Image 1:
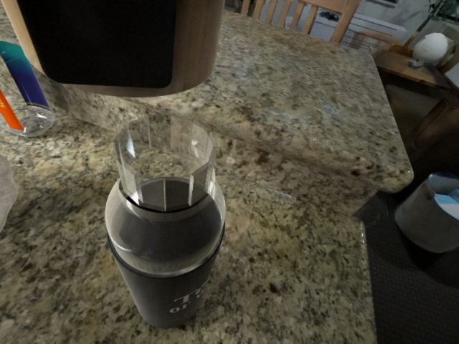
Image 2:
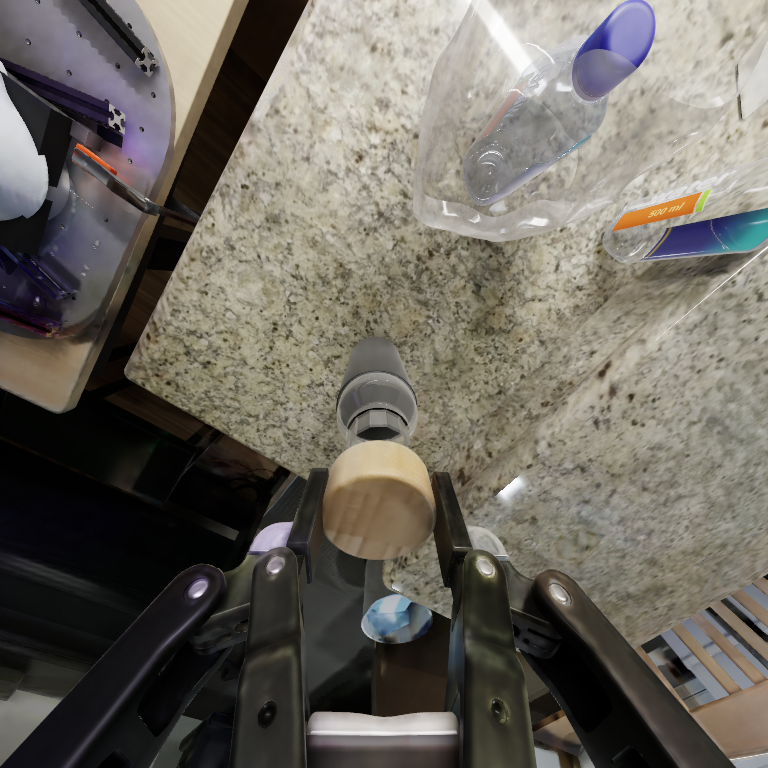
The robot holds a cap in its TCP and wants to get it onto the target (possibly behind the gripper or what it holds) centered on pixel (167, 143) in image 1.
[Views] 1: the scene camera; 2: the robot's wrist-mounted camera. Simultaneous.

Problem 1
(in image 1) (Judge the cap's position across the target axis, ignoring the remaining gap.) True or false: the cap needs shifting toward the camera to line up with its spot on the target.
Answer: False
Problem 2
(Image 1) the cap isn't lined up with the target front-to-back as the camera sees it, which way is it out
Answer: forward, toward the camera
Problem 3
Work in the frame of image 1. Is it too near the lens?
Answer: Yes
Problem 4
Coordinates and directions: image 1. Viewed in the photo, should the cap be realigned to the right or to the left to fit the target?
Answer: Right
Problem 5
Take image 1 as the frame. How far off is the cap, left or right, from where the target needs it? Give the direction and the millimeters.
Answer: 10 mm left
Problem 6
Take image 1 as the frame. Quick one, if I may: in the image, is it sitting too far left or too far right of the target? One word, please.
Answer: left
